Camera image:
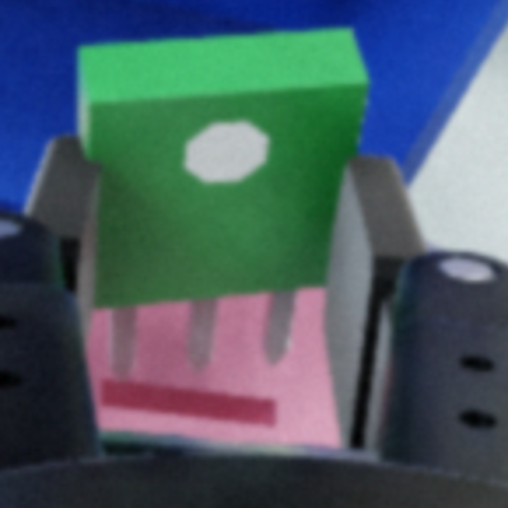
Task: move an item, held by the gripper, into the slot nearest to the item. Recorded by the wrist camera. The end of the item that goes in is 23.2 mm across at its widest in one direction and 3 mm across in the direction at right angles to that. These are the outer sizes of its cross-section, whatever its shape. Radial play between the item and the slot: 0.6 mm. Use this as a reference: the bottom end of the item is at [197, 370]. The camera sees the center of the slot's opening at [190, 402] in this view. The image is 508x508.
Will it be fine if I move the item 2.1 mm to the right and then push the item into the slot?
No. Tilt the item's back end 13° to the right and 13° toward the bottom of the picture, pivoting on its bottom. Turn it 9° clockwise, as seen from its back end. Then make that move, and push it straight in.
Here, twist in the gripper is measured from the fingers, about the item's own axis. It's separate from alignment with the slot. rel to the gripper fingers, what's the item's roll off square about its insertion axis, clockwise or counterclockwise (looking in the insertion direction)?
counterclockwise
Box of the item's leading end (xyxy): [113, 356, 279, 385]
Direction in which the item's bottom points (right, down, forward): [-0.09, 0.68, 0.72]
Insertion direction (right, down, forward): [-0.32, 0.48, 0.82]
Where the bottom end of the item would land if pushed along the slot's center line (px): [175, 401]
